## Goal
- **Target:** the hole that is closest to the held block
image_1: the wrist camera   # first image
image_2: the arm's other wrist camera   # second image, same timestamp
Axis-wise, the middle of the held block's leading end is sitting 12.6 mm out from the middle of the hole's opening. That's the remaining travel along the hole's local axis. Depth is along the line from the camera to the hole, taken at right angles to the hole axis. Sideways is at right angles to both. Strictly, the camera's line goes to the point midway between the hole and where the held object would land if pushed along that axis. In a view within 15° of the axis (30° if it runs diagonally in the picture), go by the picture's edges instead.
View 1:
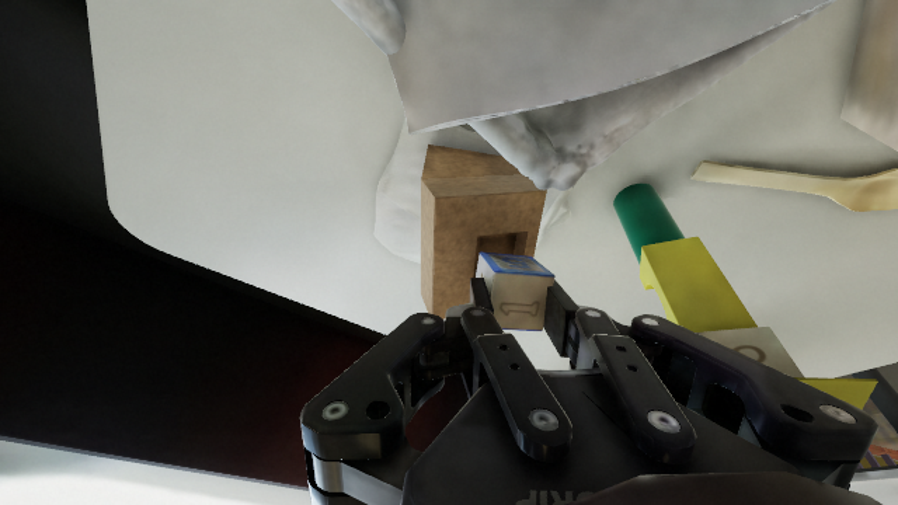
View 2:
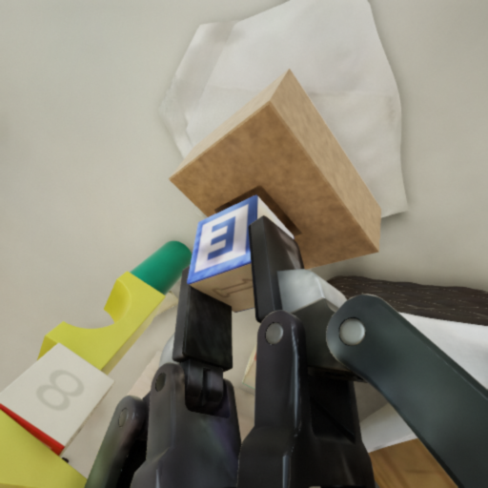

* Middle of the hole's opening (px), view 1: (500, 257)
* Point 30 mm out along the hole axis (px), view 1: (525, 287)
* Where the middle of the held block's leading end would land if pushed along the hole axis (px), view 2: (255, 209)
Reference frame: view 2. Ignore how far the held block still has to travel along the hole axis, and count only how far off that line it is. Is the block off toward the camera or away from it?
toward
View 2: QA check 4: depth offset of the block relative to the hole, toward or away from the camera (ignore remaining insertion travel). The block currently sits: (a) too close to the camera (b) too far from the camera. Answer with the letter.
a
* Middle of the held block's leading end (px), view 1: (501, 279)
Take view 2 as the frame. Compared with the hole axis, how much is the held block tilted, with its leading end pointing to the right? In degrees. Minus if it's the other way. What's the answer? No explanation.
-16
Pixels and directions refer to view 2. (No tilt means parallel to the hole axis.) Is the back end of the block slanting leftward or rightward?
It slants rightward.
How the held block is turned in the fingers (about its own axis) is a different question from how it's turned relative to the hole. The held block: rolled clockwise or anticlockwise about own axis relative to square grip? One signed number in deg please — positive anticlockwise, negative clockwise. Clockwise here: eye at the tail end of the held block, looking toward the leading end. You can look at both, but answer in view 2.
-7
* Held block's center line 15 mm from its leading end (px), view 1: (509, 290)
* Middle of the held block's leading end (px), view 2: (246, 228)
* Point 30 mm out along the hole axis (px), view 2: (235, 270)
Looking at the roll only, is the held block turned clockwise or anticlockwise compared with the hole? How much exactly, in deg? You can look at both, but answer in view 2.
8 degrees clockwise
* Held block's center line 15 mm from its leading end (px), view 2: (245, 257)
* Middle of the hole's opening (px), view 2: (256, 221)
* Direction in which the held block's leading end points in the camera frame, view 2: [0.05, -0.80, 0.60]
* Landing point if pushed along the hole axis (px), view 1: (492, 267)
